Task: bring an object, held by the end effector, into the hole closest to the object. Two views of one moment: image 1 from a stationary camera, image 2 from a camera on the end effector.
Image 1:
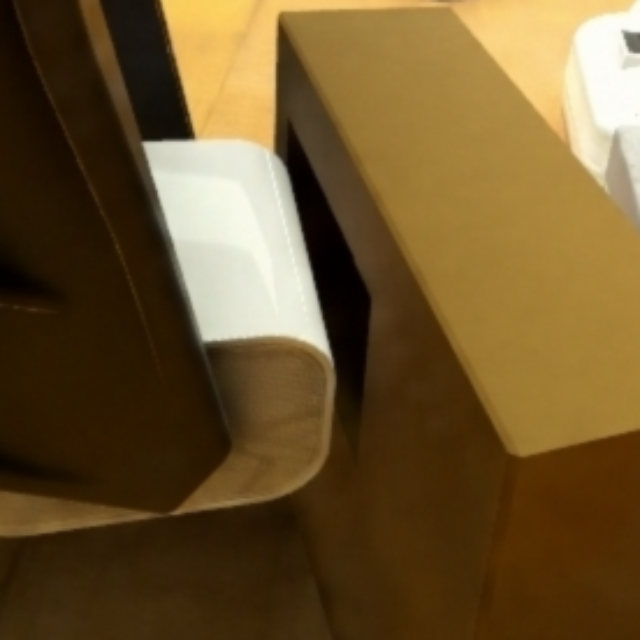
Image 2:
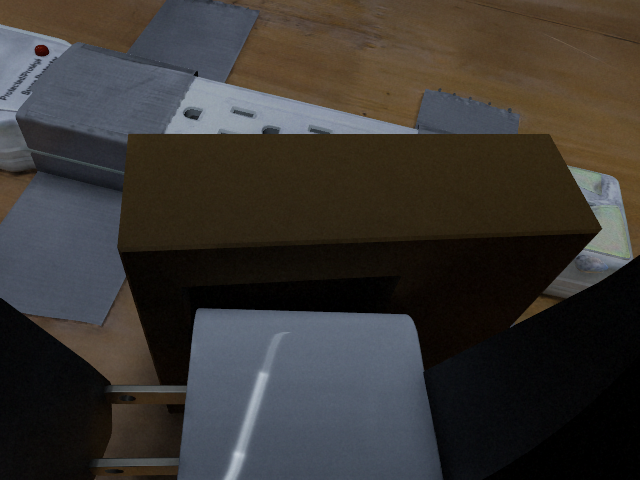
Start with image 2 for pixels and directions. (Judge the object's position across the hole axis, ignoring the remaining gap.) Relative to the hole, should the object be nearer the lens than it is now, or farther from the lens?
Nearer

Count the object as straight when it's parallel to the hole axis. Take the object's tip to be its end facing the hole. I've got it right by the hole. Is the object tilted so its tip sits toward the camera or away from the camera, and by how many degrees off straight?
Tip away from the camera, 2°

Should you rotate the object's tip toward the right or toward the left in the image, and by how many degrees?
Toward the left, 5°

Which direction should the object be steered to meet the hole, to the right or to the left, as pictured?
It should be steered to the left.

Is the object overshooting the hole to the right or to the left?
right
